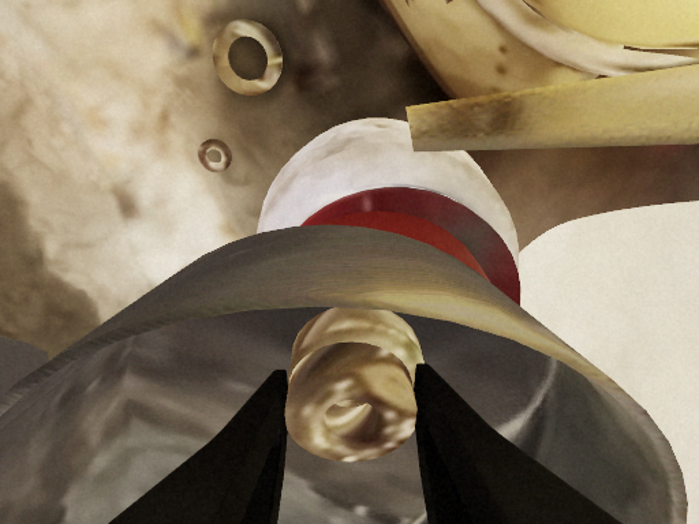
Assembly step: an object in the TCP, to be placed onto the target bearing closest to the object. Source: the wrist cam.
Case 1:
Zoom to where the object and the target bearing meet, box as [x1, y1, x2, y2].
[150, 214, 460, 524]
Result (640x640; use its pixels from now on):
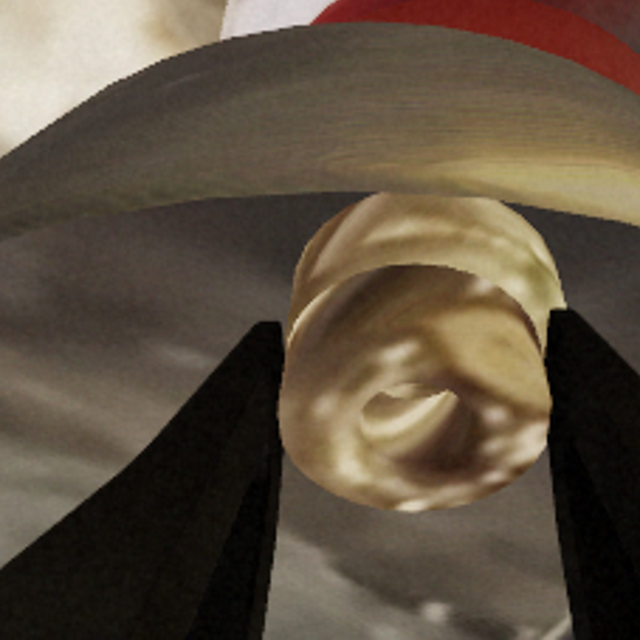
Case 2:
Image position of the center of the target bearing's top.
(428, 344)
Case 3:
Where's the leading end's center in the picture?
(414, 362)
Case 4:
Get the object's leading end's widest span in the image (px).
254 px
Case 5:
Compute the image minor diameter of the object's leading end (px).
184 px
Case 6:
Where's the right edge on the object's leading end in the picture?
(541, 358)
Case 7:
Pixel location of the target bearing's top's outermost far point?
(431, 446)
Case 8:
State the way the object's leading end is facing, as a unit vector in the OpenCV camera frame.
[-0.01, -0.49, 0.87]
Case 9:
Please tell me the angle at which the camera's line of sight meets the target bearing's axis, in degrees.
43 deg
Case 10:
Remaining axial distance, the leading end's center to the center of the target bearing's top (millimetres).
5.7 mm
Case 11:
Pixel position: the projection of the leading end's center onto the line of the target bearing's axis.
(429, 374)
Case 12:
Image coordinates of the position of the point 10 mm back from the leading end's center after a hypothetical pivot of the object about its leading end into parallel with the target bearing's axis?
(415, 421)
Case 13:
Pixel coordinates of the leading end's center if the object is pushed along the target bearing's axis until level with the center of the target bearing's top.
(413, 332)
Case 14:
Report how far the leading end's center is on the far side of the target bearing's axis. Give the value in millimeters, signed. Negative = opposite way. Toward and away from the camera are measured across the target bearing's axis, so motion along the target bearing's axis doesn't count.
-2.3
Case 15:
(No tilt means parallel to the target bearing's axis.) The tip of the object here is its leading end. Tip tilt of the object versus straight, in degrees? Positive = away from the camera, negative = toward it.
-2°
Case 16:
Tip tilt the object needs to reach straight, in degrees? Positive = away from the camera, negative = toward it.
+2°
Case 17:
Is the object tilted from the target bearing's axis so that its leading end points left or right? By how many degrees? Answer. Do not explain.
right, 1 deg
